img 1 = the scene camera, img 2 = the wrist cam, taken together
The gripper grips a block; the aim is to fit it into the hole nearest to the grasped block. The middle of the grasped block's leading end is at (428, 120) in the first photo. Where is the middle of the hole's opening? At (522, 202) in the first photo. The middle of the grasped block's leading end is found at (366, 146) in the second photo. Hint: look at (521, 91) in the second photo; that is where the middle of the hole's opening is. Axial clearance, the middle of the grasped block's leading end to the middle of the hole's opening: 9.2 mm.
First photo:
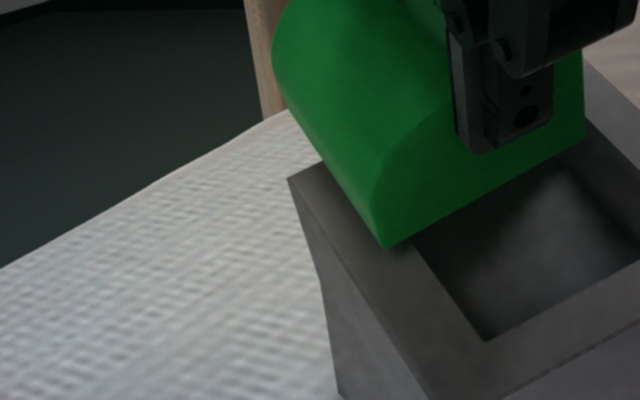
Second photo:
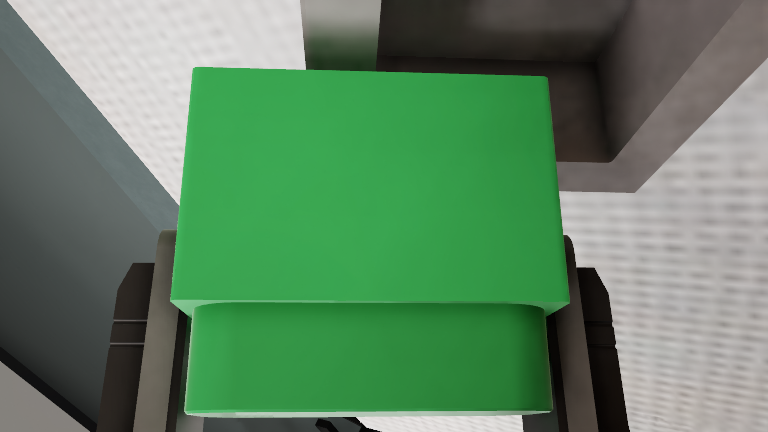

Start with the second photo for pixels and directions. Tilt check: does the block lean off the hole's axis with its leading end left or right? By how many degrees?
0 degrees
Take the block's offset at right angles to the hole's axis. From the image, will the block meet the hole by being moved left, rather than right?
No
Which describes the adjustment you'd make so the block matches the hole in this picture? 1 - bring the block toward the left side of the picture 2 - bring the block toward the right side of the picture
2
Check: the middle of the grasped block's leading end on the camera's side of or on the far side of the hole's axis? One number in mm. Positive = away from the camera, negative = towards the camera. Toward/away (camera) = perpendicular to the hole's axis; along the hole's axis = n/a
4
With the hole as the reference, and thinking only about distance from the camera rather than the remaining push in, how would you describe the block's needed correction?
Closer to the camera
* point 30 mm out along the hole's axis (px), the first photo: (519, 126)
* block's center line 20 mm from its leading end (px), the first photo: (416, 72)
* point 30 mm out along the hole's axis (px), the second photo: (534, 222)
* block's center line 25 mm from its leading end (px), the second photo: (366, 257)
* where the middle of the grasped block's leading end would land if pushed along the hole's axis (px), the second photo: (366, 110)
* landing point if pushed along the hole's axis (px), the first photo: (431, 142)
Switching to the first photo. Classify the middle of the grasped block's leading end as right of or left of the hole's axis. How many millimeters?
23 mm left
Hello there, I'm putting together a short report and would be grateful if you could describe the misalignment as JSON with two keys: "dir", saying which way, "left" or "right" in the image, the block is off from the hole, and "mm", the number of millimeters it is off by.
{"dir": "left", "mm": 23}
